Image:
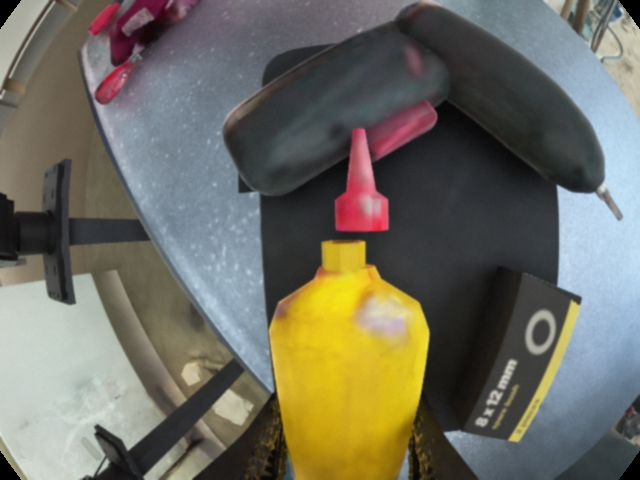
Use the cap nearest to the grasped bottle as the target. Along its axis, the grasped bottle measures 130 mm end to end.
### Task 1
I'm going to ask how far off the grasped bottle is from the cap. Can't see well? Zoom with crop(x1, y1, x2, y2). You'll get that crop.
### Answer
crop(270, 190, 430, 350)
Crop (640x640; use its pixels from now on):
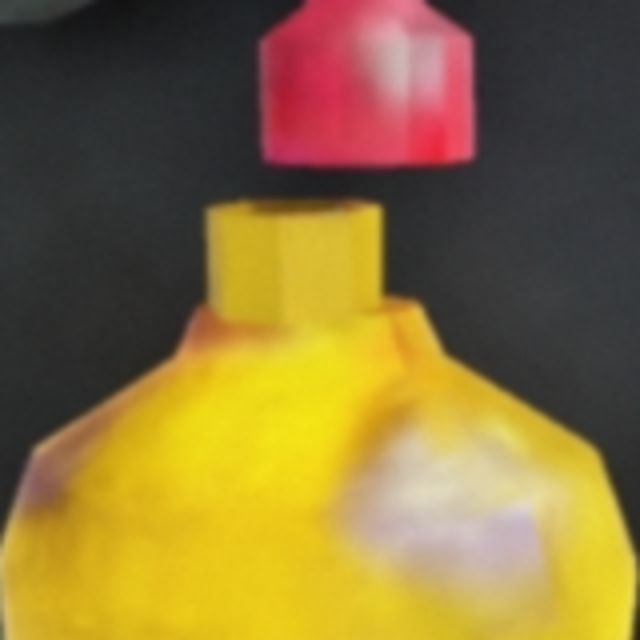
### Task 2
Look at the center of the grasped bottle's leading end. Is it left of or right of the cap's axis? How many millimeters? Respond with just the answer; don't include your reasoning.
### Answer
Left, 7 mm
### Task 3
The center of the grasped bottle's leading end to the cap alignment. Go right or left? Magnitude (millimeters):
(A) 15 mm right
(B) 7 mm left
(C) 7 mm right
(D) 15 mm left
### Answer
C
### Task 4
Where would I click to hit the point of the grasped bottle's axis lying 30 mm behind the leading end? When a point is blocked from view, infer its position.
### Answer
(296, 527)
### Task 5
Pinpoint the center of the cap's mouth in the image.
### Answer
(367, 155)
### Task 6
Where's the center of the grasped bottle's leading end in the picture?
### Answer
(292, 206)
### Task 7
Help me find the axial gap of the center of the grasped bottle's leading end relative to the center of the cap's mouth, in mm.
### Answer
4 mm
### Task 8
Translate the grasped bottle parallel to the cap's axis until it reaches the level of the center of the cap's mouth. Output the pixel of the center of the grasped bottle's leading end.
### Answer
(292, 161)
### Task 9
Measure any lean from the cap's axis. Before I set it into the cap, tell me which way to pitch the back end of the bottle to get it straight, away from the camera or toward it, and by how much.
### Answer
Away from the camera by 2°
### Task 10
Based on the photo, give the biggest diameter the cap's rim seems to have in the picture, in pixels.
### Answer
178 px
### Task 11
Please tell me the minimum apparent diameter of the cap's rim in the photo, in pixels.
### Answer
15 px
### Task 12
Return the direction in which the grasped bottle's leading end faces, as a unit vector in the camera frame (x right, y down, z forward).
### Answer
[-0.03, -1.00, -0.08]
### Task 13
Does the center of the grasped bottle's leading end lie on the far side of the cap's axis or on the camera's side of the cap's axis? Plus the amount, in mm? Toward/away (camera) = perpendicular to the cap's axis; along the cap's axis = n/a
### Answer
Hard to tell from this view: probably between 22 mm to the camera's side and 4 mm to the camera's side. I'd look again from closer, or from another side.
